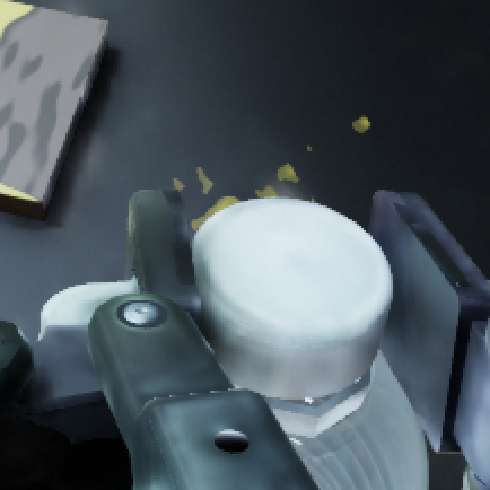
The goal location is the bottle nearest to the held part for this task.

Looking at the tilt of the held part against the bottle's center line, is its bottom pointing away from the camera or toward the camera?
toward

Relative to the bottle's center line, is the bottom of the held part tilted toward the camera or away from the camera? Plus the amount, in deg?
toward, 15.4°

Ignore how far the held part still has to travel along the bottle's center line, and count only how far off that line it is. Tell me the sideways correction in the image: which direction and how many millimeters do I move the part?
Right, 3.1 mm

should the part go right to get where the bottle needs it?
yes
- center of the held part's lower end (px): [280, 318]
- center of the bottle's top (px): [297, 339]
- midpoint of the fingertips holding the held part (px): [271, 247]
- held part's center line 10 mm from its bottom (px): [288, 271]
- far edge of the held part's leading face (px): [298, 251]
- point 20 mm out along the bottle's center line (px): [313, 276]
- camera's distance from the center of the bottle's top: 17.0 cm
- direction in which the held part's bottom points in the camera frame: [-0.03, 0.81, 0.59]
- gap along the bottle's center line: 4.2 mm
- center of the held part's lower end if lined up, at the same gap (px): [300, 327]
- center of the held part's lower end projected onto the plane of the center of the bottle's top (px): [277, 331]
